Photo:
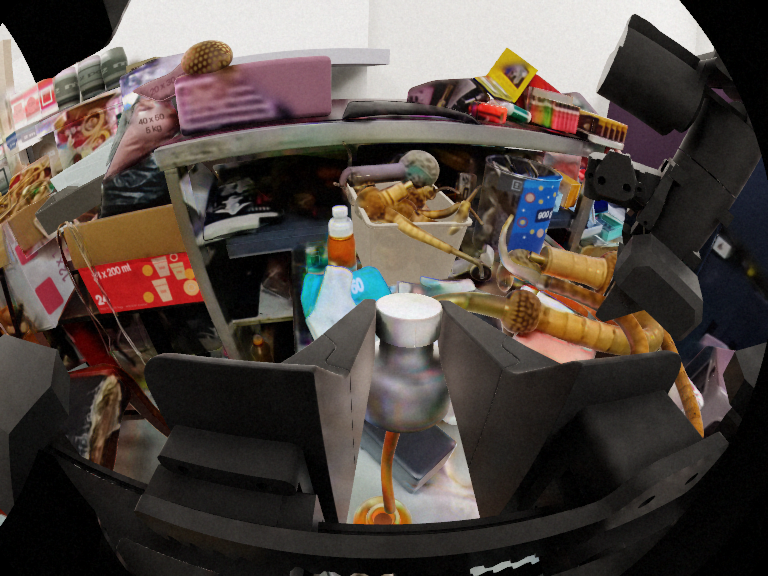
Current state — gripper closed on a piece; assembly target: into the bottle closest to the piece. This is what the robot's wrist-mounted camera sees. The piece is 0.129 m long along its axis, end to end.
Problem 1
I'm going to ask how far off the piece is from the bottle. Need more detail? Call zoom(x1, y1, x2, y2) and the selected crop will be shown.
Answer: zoom(330, 450, 430, 550)
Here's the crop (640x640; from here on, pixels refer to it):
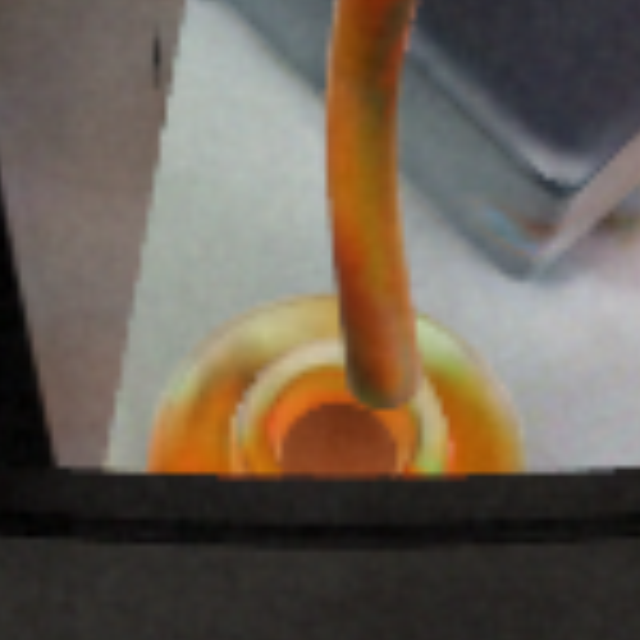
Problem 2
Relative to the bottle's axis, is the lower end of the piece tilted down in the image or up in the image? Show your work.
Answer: Lower end at (383, 383)
50 mm back along its center line: (410, 56)
If it were straight, that would be at (416, 235)
The difference has a component of 189.1 px up in the image
At about 12.74 px/mm, that's 189.1 / 12.74 = 14.8 mm
Its top leans asin(14.8 / 50) = 17° that way, so its lower end points down in the image
Answer: down
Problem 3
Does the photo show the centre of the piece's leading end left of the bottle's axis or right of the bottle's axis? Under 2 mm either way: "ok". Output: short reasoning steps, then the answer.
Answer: Lower end at (383, 383), bottle at (343, 428)
Gap along the axis ≈ 24.0 mm
Pushed straight in, it lands at (372, 431)
Its miss has a component of 29.2 px right
Scale that way ≈ 10.13 px/mm
Offset = 29.2 / 10.13 = 2.9 mm
Answer: right
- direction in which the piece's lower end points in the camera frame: [-0.03, 0.94, 0.35]
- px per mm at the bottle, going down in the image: 9.1
